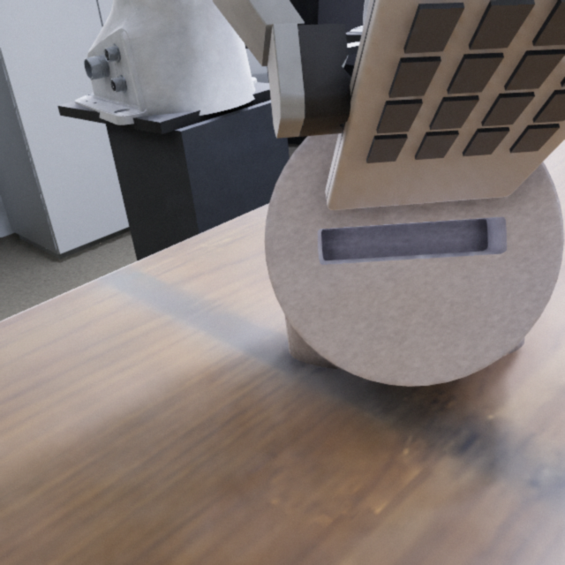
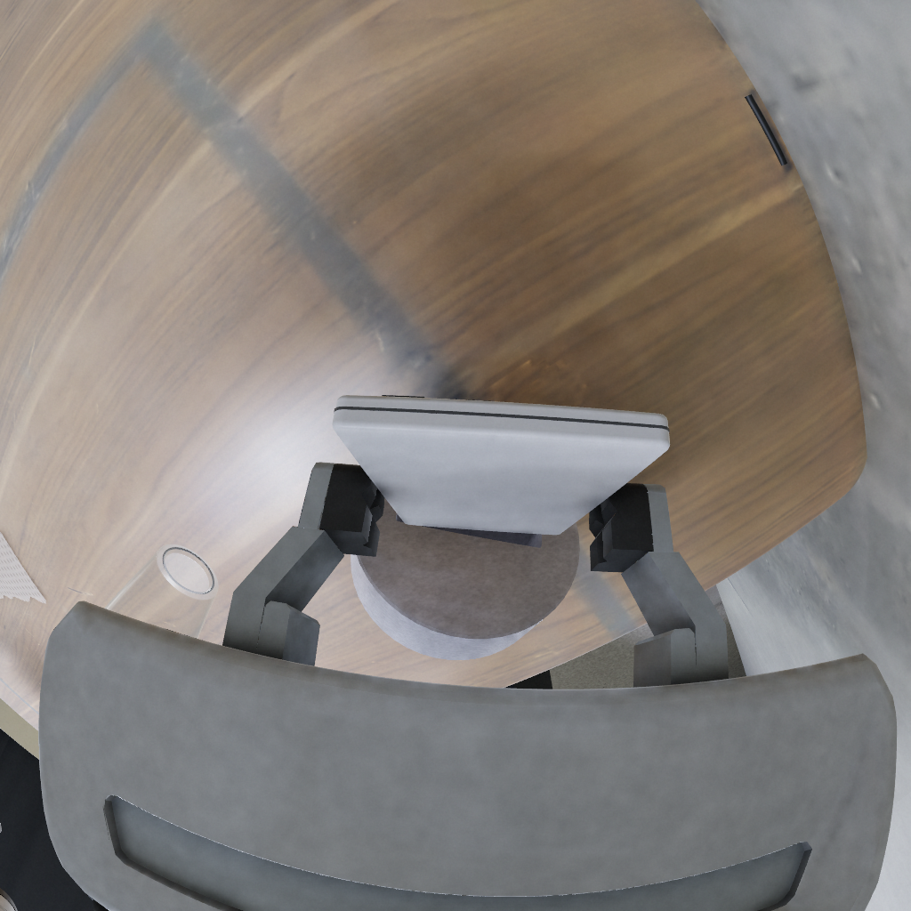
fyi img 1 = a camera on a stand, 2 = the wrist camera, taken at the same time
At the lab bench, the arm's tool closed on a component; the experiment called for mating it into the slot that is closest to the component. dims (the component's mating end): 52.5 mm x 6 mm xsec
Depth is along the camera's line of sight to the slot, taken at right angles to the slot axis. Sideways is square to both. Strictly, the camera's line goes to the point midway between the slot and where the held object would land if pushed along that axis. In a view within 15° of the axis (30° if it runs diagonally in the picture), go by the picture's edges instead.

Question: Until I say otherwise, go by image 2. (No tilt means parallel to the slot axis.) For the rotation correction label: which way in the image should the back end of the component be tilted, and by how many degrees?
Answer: Right, 3°
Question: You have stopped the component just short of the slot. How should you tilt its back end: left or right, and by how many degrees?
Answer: Right, 3°
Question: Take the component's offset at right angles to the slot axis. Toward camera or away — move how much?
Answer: 12.5 mm away from the camera.
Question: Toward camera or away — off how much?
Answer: 12.5 mm toward the camera.
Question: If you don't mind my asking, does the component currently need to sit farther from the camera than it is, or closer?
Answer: farther
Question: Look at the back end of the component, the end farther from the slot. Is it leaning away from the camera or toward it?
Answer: Toward it
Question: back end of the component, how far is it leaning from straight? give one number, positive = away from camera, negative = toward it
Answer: -22°
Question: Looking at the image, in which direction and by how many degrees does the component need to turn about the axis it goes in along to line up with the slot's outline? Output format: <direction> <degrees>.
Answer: clockwise 3
